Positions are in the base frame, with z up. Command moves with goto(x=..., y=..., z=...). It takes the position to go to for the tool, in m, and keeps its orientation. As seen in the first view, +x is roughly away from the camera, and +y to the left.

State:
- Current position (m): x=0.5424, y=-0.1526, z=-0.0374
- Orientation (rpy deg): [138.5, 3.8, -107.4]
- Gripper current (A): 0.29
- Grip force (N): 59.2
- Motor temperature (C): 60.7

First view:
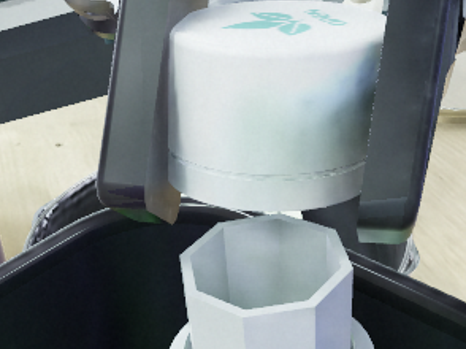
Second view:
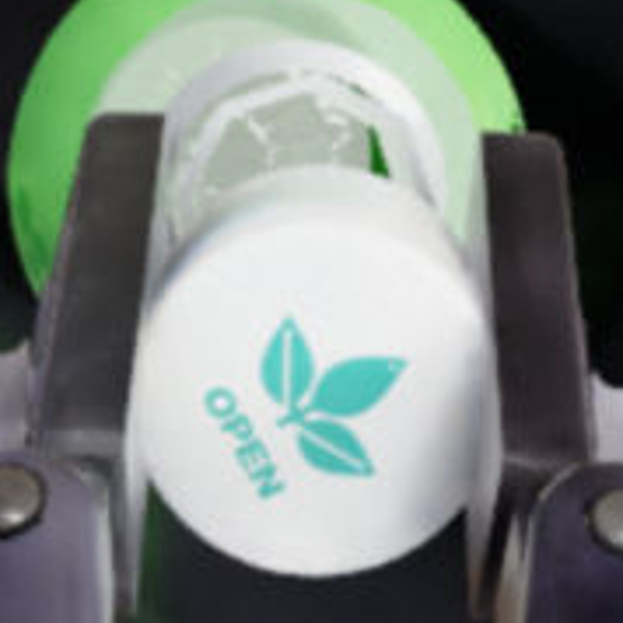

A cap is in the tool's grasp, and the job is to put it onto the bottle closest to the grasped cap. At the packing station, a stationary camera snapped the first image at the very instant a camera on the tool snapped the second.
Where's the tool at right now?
x=0.5424, y=-0.1526, z=-0.0374
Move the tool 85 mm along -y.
goto(x=0.5424, y=-0.2376, z=-0.0374)
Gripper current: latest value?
0.29 A
